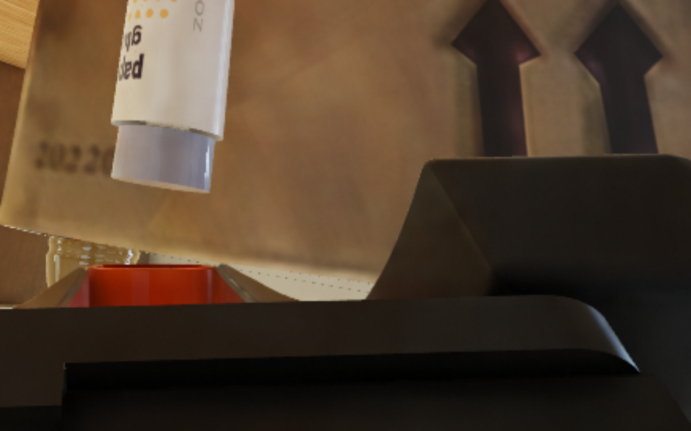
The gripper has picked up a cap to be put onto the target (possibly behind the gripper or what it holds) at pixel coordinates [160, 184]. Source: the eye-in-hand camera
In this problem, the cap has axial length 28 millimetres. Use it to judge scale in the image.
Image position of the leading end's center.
x=151, y=266
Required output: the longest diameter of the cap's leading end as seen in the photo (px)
130 px
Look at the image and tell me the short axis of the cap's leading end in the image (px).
6 px
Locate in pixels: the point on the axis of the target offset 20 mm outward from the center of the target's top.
x=146, y=284
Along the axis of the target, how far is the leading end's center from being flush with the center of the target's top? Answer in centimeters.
1.62 cm
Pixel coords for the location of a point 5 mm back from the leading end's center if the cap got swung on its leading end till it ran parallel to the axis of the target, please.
x=147, y=292
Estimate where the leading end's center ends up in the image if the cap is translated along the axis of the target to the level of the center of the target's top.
x=162, y=183
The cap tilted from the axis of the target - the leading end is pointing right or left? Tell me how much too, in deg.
left, 8°
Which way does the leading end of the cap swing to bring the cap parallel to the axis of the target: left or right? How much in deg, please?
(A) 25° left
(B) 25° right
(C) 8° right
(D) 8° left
C
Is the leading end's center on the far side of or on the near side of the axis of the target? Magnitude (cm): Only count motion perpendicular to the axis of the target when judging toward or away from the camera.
Hard to tell from this view: probably between 1.60 cm to the near side and 0.80 cm to the far side. I'd look again from closer, or from another side.
